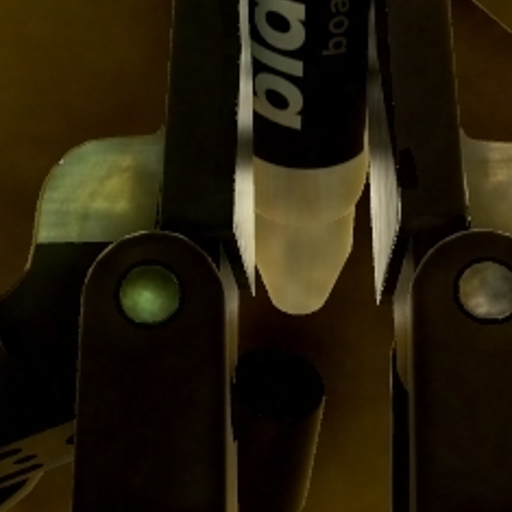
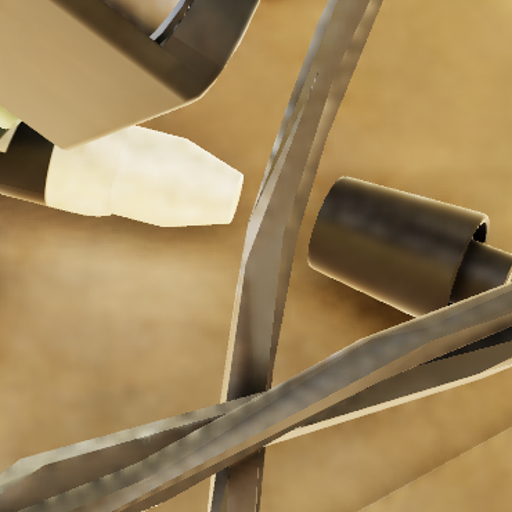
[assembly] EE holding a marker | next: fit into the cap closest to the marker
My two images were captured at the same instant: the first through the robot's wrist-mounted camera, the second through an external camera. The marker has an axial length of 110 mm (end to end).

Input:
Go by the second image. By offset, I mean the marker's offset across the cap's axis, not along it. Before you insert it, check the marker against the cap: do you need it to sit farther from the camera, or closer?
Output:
Closer
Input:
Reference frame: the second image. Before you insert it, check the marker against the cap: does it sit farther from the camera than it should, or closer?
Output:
Farther
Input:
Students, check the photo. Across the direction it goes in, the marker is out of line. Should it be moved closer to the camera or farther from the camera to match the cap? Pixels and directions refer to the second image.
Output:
Closer
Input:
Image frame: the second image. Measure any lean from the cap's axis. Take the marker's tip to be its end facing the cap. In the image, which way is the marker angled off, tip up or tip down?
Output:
Tip up
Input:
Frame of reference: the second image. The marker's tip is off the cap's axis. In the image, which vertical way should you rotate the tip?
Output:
Down
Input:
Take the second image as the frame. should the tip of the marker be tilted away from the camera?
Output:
no
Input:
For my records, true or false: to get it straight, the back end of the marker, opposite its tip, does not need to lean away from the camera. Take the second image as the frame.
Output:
False
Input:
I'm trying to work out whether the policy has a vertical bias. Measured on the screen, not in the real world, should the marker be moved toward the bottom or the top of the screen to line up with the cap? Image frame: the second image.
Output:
Top
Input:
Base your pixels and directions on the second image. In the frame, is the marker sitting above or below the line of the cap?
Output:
Below
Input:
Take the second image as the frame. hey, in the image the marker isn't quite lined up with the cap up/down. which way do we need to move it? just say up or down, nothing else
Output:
up
